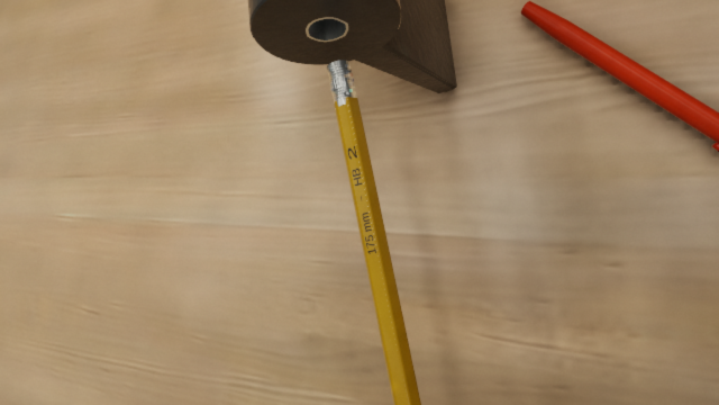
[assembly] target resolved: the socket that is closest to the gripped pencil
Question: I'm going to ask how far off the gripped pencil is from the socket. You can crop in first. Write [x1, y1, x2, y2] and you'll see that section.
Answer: [230, 0, 440, 210]
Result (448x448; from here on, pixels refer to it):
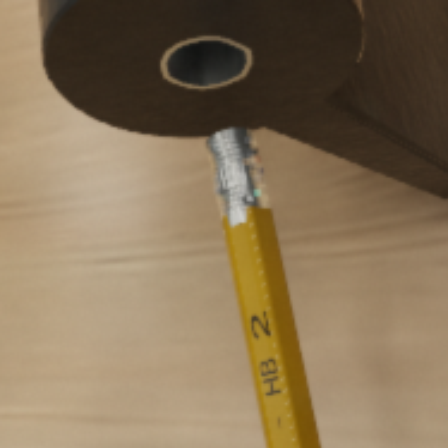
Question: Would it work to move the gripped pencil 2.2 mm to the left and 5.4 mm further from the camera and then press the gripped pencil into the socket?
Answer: No. That move goes the wrong way. Tilt the gripped pencil's rear end 5° to the left, pivoting on its leading end. Shift the gripped pencil 2.2 mm to the left and 5.4 mm nearer to the camera. Then guide it straight in.
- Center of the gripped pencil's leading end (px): (230, 140)
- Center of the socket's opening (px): (206, 64)
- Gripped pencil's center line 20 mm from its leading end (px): (256, 268)
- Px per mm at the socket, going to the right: 7.0
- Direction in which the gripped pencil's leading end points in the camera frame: [-0.20, -0.97, 0.13]
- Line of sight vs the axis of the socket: 60°
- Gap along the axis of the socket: 9.2 mm
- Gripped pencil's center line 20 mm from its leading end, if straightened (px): (244, 270)
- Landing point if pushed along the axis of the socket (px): (223, 82)
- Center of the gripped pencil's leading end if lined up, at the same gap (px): (213, 124)
